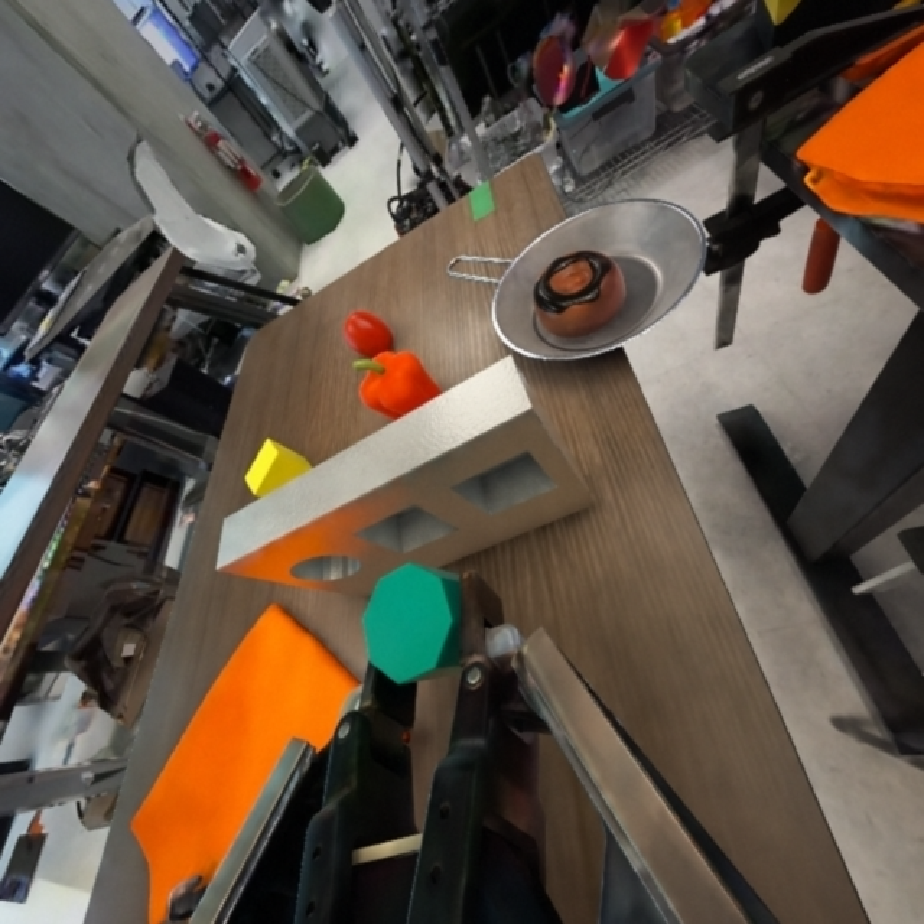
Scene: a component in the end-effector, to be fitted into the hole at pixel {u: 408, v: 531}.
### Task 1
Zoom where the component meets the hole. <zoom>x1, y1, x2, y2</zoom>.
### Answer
<zoom>270, 380, 620, 730</zoom>
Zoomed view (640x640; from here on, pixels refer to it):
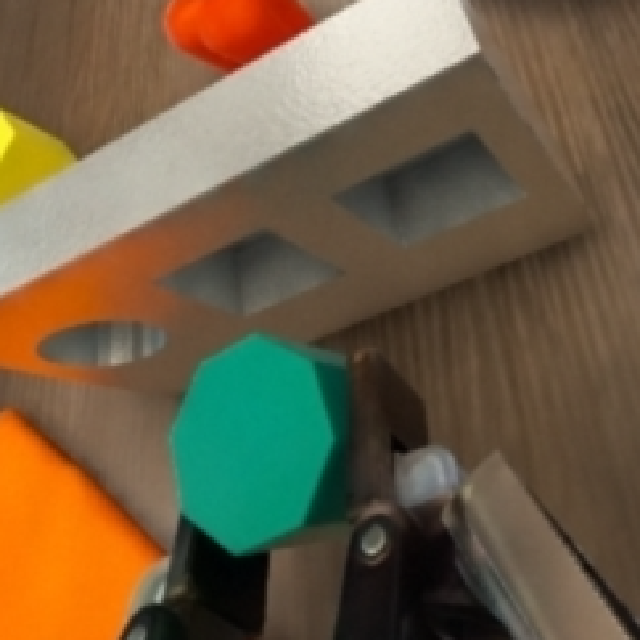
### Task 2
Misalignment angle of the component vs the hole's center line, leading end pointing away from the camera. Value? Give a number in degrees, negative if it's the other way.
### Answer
1
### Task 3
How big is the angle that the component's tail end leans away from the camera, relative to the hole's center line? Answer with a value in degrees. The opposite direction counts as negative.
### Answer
-1
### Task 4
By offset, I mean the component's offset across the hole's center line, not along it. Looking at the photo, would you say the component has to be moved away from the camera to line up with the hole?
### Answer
Yes
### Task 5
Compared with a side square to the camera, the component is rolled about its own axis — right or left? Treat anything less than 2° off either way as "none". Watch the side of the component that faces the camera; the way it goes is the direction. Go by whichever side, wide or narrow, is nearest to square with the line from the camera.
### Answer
left
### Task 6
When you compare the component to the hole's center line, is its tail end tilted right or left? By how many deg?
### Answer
right, 6°
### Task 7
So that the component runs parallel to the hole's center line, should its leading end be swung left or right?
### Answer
right
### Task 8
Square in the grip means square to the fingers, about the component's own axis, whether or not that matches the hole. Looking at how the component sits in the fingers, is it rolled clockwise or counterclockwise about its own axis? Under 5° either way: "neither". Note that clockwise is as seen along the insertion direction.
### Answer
neither
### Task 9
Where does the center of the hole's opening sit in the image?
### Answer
[253, 277]
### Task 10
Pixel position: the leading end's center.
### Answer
[283, 360]
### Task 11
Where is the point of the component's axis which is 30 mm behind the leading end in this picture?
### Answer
[319, 498]
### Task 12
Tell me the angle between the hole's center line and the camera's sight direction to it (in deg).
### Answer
65°
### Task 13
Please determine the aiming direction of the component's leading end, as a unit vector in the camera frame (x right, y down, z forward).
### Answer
[-0.29, -0.78, 0.55]
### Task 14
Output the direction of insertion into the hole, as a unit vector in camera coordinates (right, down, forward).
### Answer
[-0.20, -0.81, 0.55]
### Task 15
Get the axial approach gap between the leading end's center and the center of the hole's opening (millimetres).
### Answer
31 mm
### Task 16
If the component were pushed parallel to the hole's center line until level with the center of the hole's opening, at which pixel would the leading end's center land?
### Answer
[265, 241]
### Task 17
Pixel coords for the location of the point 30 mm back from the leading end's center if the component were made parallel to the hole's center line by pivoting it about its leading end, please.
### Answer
[305, 503]
